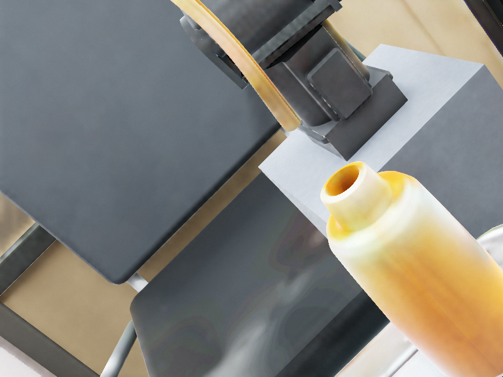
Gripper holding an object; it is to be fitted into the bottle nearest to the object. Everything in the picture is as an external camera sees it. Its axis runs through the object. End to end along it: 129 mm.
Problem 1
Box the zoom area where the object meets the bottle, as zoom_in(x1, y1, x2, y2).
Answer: zoom_in(210, 50, 420, 260)
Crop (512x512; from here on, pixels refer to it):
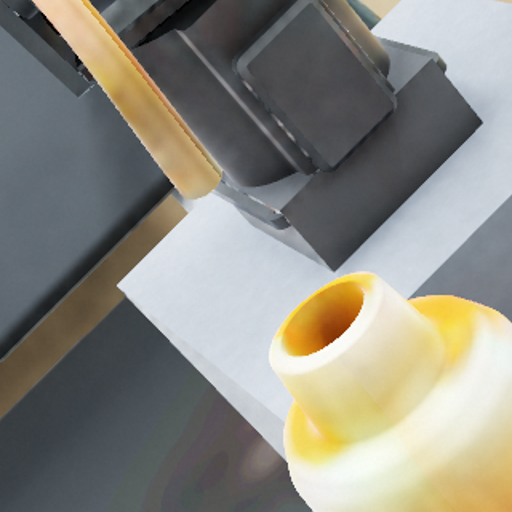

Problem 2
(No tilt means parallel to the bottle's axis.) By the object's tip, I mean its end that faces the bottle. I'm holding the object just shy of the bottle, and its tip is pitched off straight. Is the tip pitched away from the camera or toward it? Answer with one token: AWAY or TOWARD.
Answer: AWAY

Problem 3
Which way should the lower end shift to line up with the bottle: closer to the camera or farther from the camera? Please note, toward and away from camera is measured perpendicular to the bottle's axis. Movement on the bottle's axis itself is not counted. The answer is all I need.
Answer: closer

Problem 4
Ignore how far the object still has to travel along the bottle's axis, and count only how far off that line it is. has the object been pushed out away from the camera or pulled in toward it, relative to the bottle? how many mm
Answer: pushed out away from the camera, 2.6 mm
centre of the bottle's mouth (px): (322, 319)
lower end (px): (205, 185)
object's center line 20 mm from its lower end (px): (118, 94)
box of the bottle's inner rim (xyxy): [282, 283, 364, 357]
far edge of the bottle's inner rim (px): (307, 302)
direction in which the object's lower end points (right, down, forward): [0.62, 0.57, 0.54]
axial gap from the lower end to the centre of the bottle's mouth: 27.2 mm
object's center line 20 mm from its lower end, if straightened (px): (115, 86)
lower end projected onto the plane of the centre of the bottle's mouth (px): (319, 311)
